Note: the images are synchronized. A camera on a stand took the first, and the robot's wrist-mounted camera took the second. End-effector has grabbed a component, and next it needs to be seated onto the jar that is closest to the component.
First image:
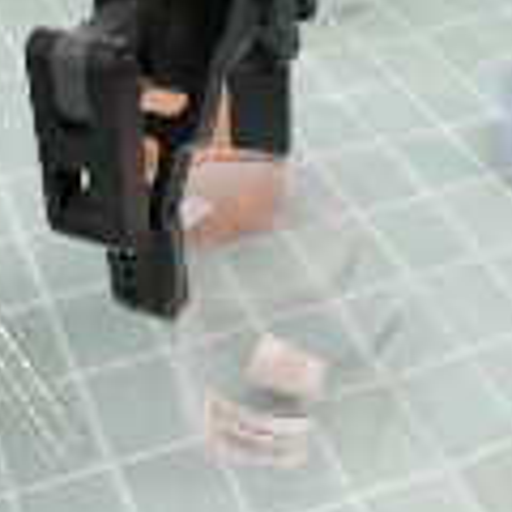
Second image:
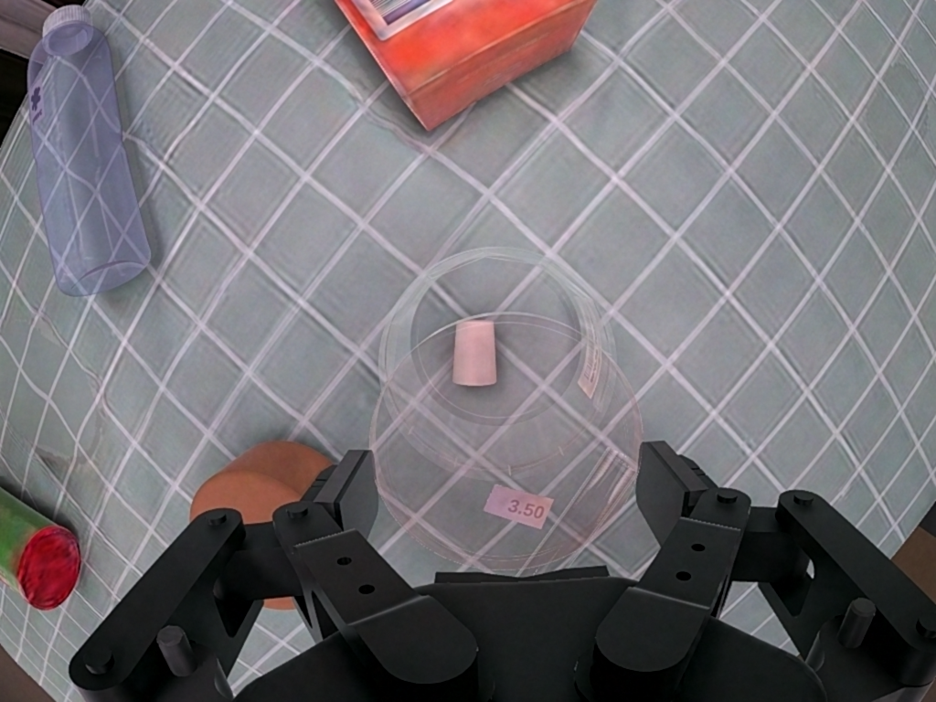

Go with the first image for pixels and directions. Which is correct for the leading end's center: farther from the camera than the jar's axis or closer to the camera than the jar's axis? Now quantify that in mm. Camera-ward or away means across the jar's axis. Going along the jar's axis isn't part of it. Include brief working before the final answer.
Leading end at (233, 245), jar at (294, 282)
Gap along the axis ≈ 10.4 mm
Pushed straight on, it lands at (233, 268)
Its miss has a component of 12.4 px farther from the camera
Scale that way ≈ 2.0 px/mm
Offset = 12.4 / 2.0 = 6.2 mm
=> 6.2 mm farther
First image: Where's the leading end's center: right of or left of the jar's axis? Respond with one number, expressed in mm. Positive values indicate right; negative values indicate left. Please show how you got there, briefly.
Leading end at (233, 245), jar at (294, 282)
Gap along the axis ≈ 10.4 mm
Pushed straight on, it lands at (233, 268)
Its miss has a component of 61.2 px left
Scale that way ≈ 2.92 px/mm
Offset = 61.2 / 2.92 = 21.0 mm
=> -21.0
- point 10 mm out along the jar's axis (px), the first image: (295, 260)
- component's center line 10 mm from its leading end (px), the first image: (233, 223)
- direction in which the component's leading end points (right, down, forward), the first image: [0.16, 0.71, 0.68]
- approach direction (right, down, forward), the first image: [0.16, 0.72, 0.68]
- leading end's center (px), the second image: (506, 444)
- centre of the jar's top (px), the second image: (498, 369)
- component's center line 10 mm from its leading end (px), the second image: (507, 456)
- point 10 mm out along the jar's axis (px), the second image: (498, 376)
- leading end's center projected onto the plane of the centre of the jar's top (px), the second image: (505, 433)
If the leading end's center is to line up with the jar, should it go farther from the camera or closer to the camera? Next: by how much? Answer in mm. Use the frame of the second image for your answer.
21.9 mm closer
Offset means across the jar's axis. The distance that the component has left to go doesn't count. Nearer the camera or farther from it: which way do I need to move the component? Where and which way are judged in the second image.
Nearer the camera.
